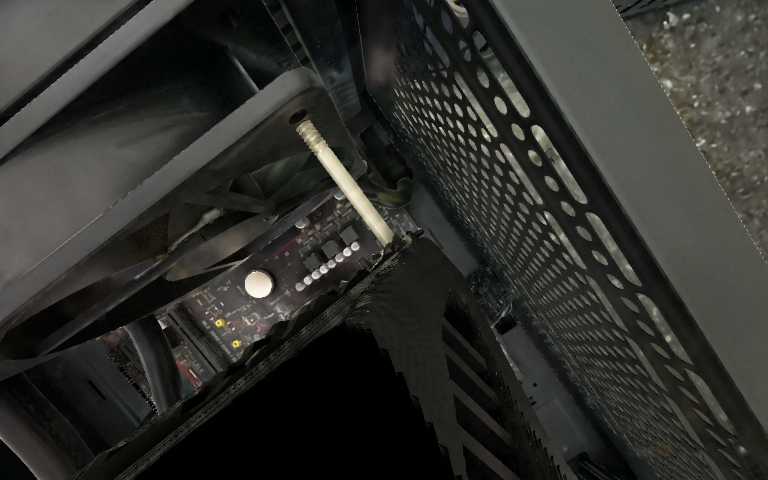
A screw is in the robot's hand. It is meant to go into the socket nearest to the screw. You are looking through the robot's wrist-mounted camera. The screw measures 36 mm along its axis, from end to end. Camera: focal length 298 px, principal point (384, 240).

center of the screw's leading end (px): (301, 123)
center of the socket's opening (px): (298, 116)
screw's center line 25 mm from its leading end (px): (377, 225)
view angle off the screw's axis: 70°
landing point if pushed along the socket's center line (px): (300, 122)
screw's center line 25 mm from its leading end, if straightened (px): (376, 226)

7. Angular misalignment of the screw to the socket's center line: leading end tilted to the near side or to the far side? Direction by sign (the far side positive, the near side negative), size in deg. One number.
-1

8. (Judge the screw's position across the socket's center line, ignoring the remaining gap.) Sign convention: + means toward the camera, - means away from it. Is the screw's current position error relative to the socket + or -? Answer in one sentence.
The error is -.

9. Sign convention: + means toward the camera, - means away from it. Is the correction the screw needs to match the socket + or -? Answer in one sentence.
The correction is +.
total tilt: 1°
